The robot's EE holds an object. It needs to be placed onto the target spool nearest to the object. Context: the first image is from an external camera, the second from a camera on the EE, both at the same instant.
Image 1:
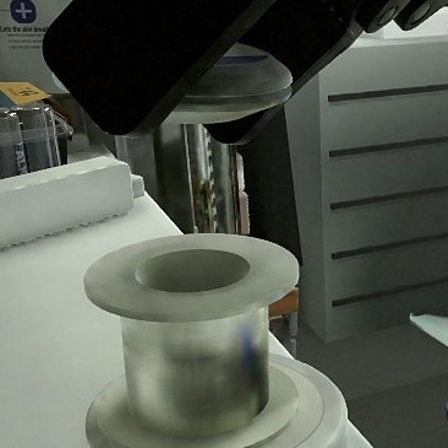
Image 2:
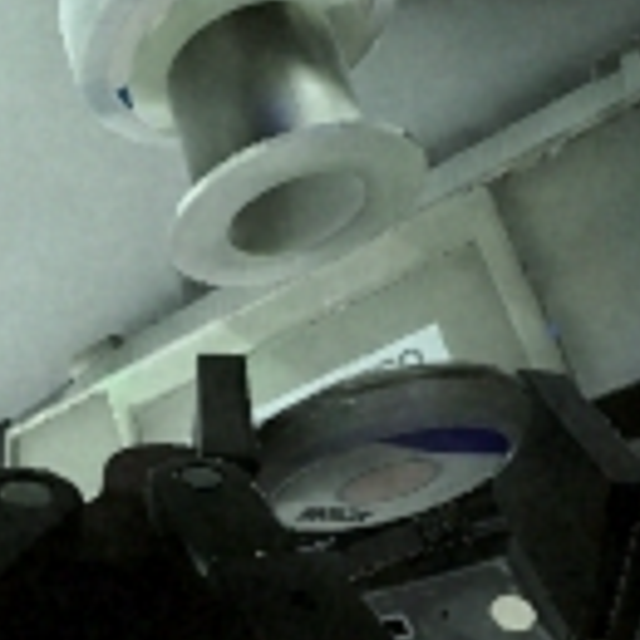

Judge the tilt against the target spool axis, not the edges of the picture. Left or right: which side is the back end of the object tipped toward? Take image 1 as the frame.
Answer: Right

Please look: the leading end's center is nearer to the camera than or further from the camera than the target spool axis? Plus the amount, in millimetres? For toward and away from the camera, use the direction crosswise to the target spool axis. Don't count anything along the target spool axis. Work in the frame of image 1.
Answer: nearer, 0.1 mm

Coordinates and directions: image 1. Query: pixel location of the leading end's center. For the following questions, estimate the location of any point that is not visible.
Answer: (176, 107)

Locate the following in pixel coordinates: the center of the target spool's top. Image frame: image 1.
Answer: (192, 269)

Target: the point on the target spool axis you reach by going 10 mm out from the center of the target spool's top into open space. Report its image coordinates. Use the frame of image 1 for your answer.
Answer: (188, 223)

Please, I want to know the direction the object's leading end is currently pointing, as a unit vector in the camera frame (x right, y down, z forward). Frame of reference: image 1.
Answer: [-0.10, 0.92, 0.39]

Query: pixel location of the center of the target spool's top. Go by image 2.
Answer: (297, 216)

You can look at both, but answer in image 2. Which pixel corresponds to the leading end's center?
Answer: (364, 411)

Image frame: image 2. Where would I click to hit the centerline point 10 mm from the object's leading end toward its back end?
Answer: (385, 474)

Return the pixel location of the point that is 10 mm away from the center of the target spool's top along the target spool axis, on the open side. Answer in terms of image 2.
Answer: (316, 271)

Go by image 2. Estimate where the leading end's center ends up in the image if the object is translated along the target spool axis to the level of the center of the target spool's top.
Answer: (298, 216)

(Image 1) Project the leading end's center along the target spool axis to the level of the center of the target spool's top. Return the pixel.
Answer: (191, 269)
